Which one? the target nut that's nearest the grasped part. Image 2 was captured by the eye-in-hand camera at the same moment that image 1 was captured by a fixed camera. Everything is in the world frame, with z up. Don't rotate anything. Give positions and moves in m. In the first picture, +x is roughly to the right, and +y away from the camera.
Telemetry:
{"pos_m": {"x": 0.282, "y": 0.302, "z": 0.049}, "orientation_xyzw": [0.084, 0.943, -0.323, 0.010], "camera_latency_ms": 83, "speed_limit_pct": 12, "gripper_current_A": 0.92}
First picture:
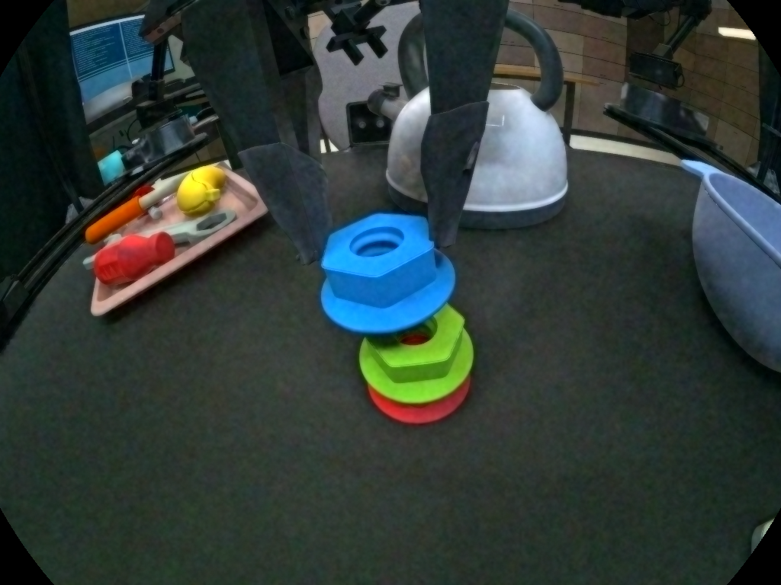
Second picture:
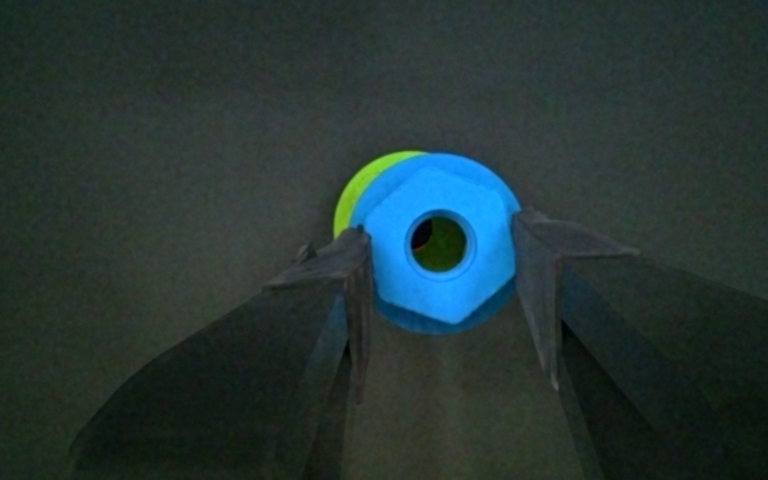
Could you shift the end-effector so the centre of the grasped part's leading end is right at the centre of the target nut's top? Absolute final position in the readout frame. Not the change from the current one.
{"x": 0.287, "y": 0.297, "z": 0.037}
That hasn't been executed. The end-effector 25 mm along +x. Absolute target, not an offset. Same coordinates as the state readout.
{"x": 0.307, "y": 0.302, "z": 0.049}
